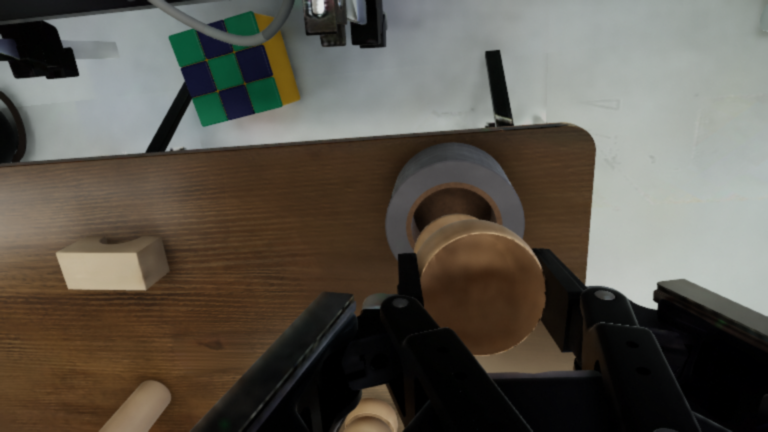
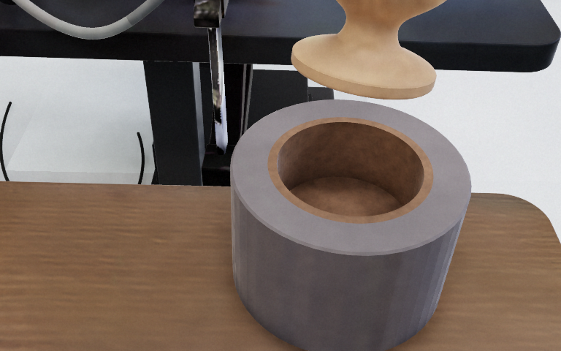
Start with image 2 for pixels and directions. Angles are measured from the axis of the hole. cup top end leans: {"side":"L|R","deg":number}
{"side":"R","deg":5}
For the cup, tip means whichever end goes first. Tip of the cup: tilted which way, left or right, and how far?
5° to the left
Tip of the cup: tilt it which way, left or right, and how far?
5° to the right
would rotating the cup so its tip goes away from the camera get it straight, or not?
yes
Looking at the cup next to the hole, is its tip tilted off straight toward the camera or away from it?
Its tip is tilted off toward the camera.
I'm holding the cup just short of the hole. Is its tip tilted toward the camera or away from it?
Toward the camera.
